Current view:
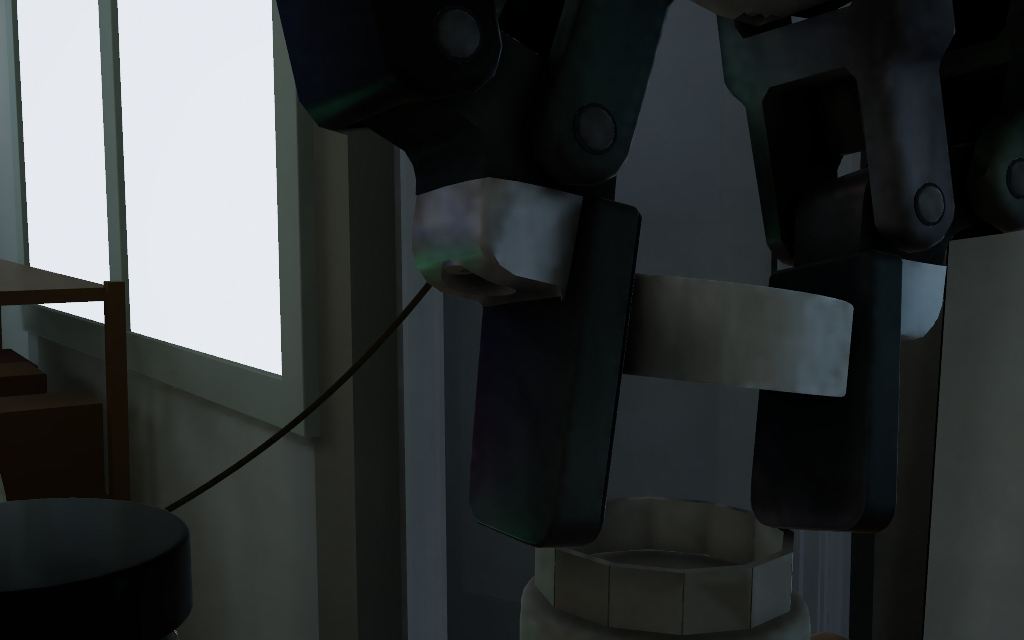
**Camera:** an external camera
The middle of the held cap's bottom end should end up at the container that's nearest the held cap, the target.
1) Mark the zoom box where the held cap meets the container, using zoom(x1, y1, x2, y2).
zoom(380, 120, 900, 640)
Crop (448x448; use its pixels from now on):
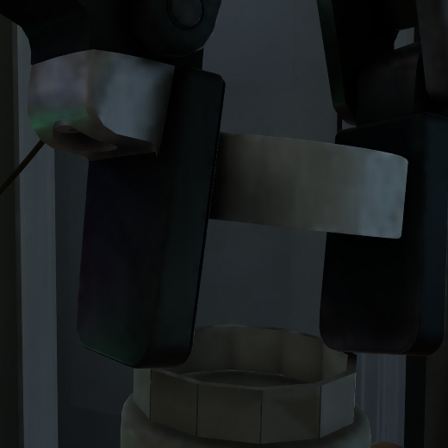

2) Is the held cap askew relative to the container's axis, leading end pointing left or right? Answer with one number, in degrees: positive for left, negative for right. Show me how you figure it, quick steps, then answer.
Leading end at (259, 223)
10 mm back along its center line: (266, 158)
If it were straight, that would be at (261, 157)
The difference has a component of 5.1 px right
At about 6.65 px/mm, that's 5.1 / 6.65 = 0.8 mm
Its rear end leans asin(0.8 / 10) = 5° that way, so its leading end points left
Final answer: 5

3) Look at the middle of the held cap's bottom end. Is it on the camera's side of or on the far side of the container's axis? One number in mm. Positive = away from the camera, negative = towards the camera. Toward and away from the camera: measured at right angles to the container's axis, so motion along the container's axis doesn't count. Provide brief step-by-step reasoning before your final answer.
Leading end at (259, 223), container at (244, 353)
Gap along the axis ≈ 22.7 mm
Pushed straight on, it lands at (255, 367)
Its miss has a component of 13.7 px towards the camera
Scale that way ≈ 1.86 px/mm
Offset = 13.7 / 1.86 = 7.4 mm
Final answer: -7.4

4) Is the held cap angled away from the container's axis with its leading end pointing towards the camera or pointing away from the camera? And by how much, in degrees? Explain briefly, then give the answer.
Leading end at (259, 223)
10 mm back along its center line: (266, 158)
If it were straight, that would be at (261, 157)
The difference has a component of 0.9 px away from the camera
At about 0.63 px/mm, that's 0.9 / 0.63 = 1.4 mm
Its rear end leans asin(1.4 / 10) = 8° that way, so its leading end points towards the camera
Final answer: 8° towards
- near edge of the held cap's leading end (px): (261, 224)
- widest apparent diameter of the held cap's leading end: 278 px
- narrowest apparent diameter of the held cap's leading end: 4 px
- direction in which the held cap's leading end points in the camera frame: [-0.11, 0.99, -0.03]
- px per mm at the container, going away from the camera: 1.8
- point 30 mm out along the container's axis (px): (249, 169)
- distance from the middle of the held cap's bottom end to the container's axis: 7.5 mm
